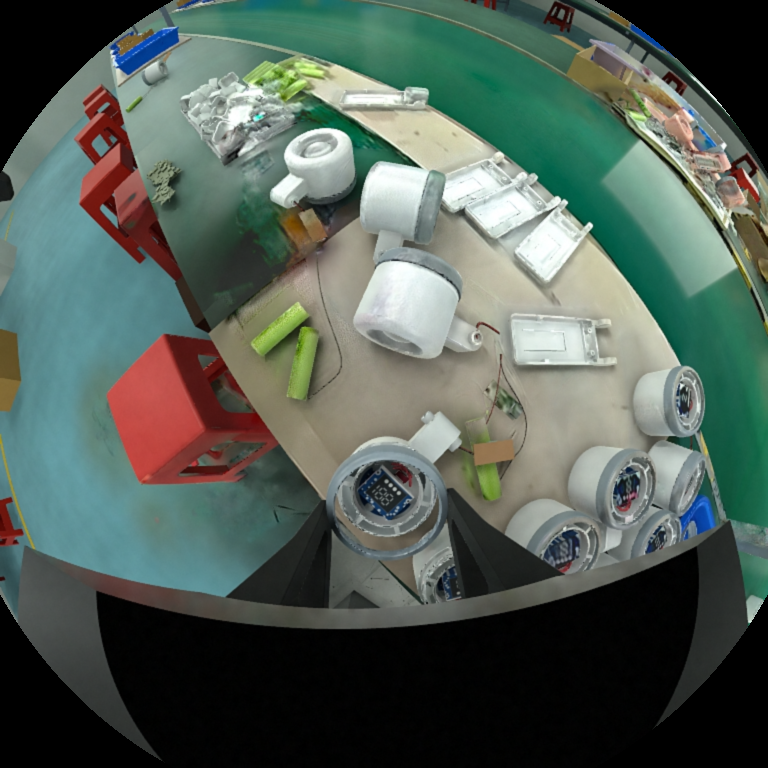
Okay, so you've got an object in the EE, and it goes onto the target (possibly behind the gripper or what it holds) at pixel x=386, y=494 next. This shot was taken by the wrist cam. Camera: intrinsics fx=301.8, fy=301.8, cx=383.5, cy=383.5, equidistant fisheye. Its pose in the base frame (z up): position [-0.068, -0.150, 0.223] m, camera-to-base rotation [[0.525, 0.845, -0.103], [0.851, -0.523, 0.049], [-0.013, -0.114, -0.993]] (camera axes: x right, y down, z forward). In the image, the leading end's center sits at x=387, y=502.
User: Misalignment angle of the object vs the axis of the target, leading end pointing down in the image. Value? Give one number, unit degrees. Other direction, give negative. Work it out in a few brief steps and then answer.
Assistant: Leading end at x=387, y=502
10 mm back along its center line: x=387, y=510
If it were straight, that would be at x=387, y=508
The difference has a component of 2.1 px down in the image
At about 2.0 px/mm, that's 2.1 / 2.0 = 1.0 mm
Its rear end leans asin(1.0 / 10) = 6° that way, so its leading end points up in the image
So: -6
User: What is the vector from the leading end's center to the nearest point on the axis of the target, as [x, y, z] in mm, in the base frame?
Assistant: [-0.4, 0.0, 0.0]
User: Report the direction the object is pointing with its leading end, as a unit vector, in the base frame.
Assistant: [-0.09, 0.05, -0.99]
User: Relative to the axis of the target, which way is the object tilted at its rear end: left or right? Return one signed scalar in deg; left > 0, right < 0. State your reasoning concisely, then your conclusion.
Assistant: Leading end at x=387, y=502
10 mm back along its center line: x=387, y=510
If it were straight, that would be at x=387, y=508
The difference has a component of 0.2 px right
At about 2.16 px/mm, that's 0.2 / 2.16 = 0.1 mm
Its rear end leans asin(0.1 / 10) = 1° that way, so its leading end points left
So: -1
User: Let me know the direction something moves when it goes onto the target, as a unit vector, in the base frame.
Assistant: [0.00, 0.00, -1.00]
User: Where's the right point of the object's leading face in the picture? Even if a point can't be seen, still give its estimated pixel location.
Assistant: x=446, y=501
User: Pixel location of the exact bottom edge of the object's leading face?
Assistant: x=387, y=553
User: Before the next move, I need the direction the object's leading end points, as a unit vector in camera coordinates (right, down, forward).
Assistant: [0.00, 0.01, 1.00]
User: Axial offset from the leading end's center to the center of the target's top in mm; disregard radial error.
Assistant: Unclear from nearly end-on: probably 5 to 23 mm. A look from the side would help.
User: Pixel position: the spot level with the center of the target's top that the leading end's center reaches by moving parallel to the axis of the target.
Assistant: x=387, y=495
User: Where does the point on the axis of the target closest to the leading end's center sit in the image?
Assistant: x=386, y=502
